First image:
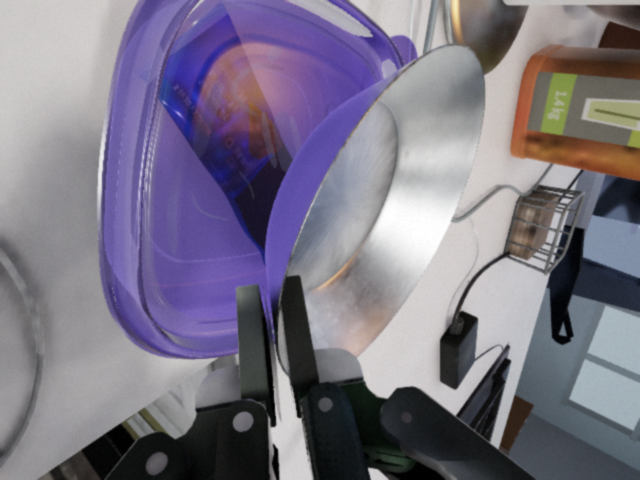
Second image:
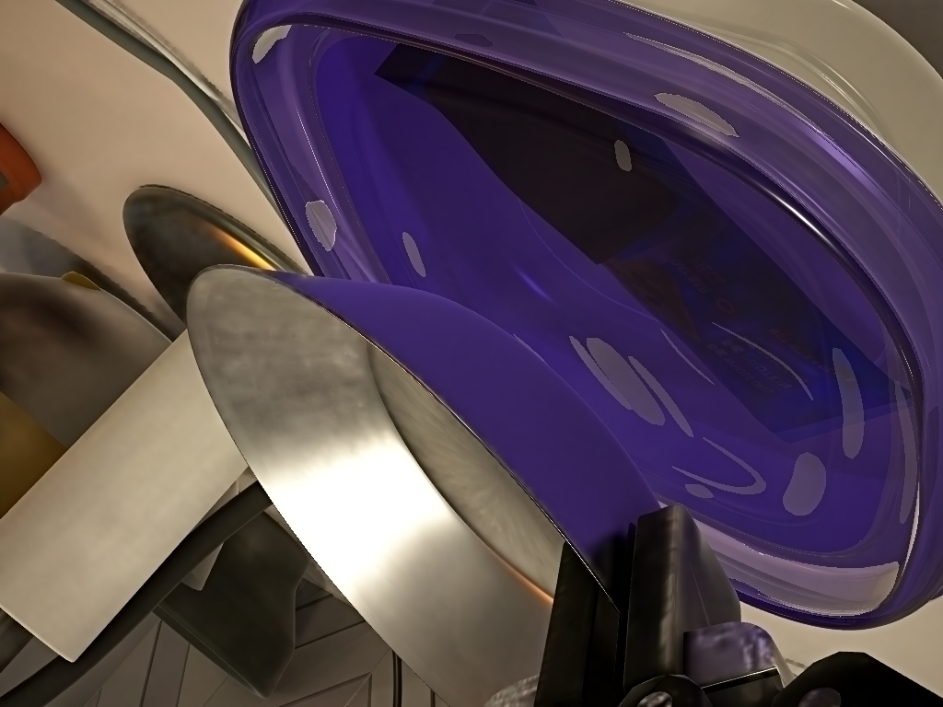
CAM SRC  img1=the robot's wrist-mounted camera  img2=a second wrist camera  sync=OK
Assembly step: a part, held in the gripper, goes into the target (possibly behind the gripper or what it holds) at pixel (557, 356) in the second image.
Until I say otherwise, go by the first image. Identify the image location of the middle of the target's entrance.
(304, 190)
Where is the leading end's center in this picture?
(339, 202)
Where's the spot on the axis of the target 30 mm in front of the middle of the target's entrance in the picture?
(356, 208)
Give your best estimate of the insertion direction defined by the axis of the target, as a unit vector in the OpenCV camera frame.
[-0.74, -0.32, 0.59]
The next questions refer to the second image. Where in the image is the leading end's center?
(514, 467)
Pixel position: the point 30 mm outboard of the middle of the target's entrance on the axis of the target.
(473, 463)
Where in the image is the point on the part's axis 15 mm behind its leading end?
(461, 515)
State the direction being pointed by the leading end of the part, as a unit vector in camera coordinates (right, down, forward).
[0.70, -0.58, 0.42]
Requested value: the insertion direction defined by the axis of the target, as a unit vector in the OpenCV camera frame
[0.59, -0.71, 0.37]
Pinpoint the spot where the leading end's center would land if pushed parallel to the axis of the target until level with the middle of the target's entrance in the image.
(586, 373)
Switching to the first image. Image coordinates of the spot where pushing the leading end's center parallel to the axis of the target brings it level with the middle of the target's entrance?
(294, 186)
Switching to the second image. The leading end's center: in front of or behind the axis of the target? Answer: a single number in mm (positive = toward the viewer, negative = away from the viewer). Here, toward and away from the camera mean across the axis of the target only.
2
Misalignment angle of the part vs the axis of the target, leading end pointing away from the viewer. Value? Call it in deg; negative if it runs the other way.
4.0
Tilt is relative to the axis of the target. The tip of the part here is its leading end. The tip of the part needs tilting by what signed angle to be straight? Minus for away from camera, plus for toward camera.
+4.0°
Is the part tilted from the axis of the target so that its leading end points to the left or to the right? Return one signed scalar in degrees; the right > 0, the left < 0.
9.2
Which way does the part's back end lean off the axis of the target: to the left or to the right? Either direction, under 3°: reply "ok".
Left
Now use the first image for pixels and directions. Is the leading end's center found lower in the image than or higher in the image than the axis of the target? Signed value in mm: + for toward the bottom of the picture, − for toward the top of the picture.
0
